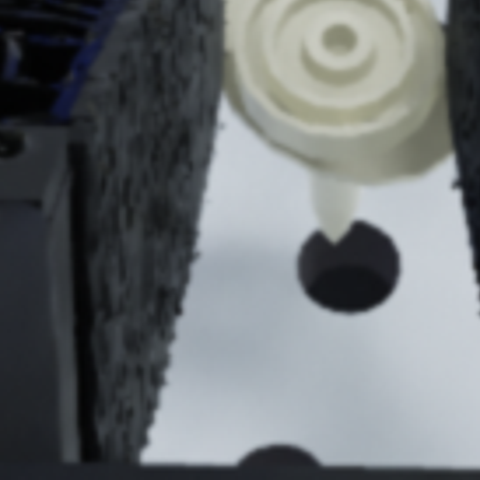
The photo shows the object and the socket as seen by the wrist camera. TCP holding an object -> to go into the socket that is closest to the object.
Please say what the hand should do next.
It's lined up and straight, so slide it straight in.
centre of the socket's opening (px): (349, 266)
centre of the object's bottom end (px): (333, 244)
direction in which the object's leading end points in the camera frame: [-0.02, 0.40, 0.92]
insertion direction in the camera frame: [0.00, 0.39, 0.92]
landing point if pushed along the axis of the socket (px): (334, 251)
